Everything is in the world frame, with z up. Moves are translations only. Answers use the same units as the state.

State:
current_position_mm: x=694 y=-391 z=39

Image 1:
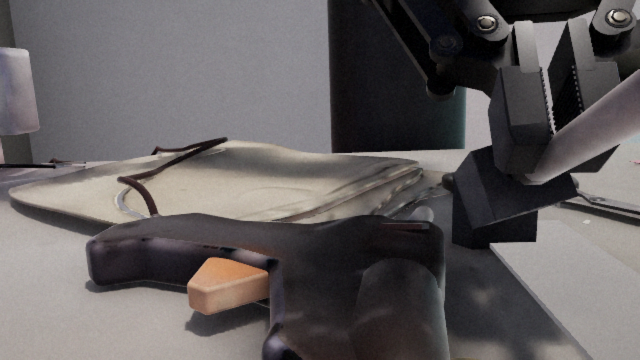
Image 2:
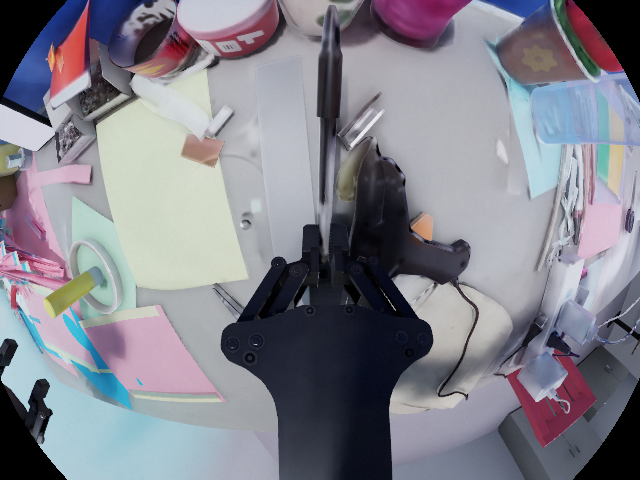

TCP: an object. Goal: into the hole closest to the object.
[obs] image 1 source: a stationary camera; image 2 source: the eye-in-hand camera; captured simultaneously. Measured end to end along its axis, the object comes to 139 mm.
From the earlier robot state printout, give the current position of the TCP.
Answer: x=694 y=-391 z=39

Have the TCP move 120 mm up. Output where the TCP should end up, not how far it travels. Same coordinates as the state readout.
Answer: x=694 y=-391 z=159
